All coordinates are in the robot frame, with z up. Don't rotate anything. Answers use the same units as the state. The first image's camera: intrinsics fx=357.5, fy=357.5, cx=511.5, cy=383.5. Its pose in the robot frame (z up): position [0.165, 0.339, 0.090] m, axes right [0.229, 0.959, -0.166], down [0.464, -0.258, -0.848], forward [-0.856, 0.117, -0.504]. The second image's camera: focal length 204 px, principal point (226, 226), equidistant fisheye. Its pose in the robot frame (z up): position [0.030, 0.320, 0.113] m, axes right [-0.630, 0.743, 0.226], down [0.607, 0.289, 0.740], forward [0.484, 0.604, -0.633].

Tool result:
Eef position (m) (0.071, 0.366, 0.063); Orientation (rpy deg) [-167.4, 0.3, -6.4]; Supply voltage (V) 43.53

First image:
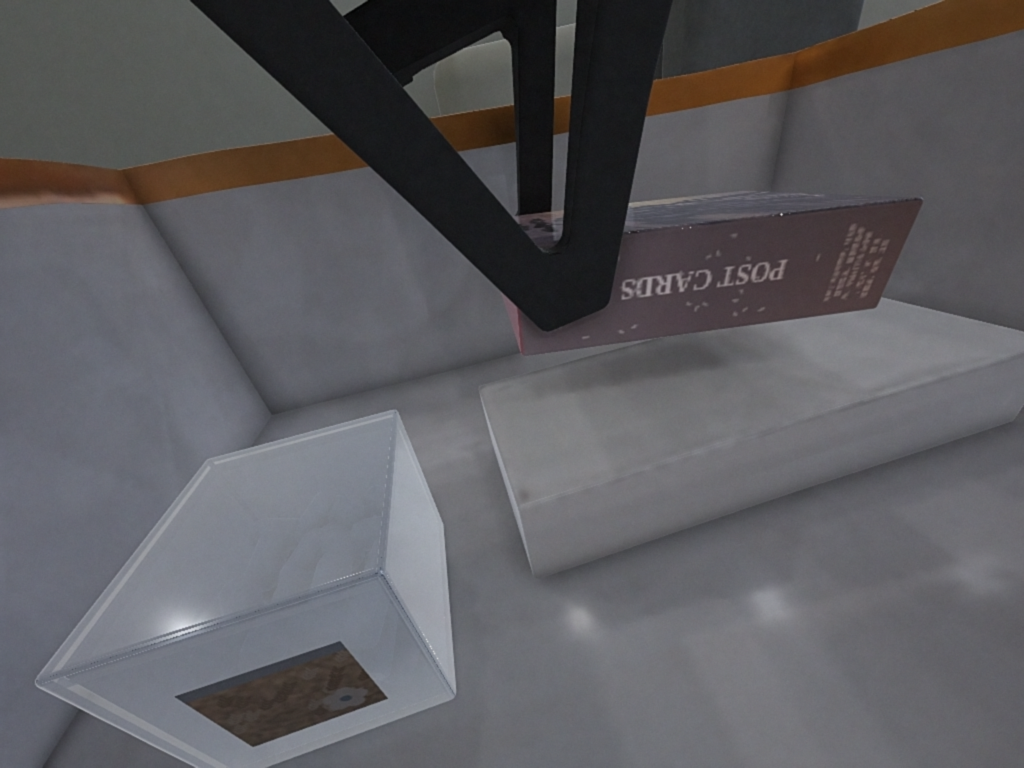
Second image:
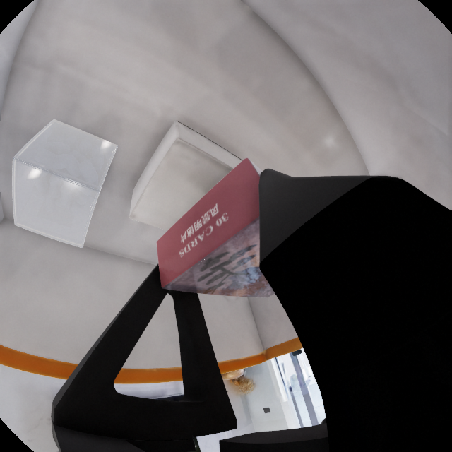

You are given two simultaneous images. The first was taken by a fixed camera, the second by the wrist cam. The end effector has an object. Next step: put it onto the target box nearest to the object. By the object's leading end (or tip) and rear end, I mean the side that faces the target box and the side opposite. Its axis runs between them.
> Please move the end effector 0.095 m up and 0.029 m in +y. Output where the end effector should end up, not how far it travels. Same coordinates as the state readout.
(0.071, 0.395, 0.158)

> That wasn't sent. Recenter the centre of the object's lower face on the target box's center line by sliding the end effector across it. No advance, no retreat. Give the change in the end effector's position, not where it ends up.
(0.011, 0.020, 0.000)
